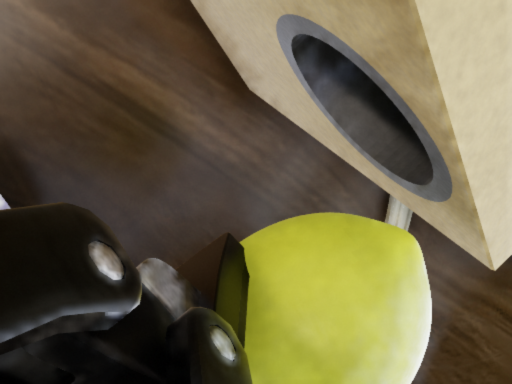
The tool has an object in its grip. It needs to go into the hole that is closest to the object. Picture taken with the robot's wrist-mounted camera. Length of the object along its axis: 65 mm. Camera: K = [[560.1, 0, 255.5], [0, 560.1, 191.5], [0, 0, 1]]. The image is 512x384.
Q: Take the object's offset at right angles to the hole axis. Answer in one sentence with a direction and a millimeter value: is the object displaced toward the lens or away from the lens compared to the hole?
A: It is displaced 20 mm toward the lens.

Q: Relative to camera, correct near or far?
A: Far

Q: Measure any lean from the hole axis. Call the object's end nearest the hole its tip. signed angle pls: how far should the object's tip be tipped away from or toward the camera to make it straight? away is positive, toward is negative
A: +11°

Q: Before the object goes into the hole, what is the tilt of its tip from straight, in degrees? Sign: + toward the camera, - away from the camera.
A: +11°

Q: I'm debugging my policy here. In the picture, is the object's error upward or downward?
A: Downward

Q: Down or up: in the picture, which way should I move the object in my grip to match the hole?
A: up

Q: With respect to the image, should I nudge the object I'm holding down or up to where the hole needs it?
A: up
